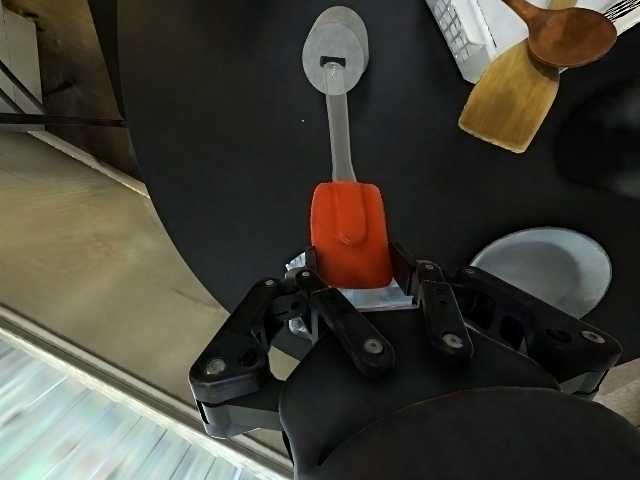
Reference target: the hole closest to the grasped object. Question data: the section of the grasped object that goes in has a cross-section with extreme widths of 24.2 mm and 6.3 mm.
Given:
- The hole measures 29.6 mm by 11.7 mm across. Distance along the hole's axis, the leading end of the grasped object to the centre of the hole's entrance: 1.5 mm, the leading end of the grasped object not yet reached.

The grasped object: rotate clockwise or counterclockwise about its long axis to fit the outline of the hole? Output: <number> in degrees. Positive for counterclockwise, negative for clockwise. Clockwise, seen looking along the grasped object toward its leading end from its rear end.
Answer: 5
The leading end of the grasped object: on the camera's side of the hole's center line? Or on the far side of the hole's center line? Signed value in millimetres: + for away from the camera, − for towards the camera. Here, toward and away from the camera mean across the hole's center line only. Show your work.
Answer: Leading end at [332, 63], hole at [332, 63]
Gap along the axis ≈ 1.5 mm
Pushed straight in, it lands at [332, 63]
Its miss has a component of 0.1 px towards the camera
Scale that way ≈ 1.01 px/mm
Offset = 0.1 / 1.01 = 0.1 mm
Answer: -0.1
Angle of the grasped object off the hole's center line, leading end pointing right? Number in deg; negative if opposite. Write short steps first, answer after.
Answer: Leading end at [332, 63]
50 mm back along its center line: [335, 92]
If it were straight, that would be at [324, 87]
The difference has a component of 12.7 px right
At about 1.01 px/mm, that's 12.7 / 1.01 = 12.6 mm
Its rear end leans asin(12.6 / 50) = 15° that way, so its leading end points left
Answer: -15
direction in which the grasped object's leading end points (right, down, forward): [-0.05, -0.91, 0.41]
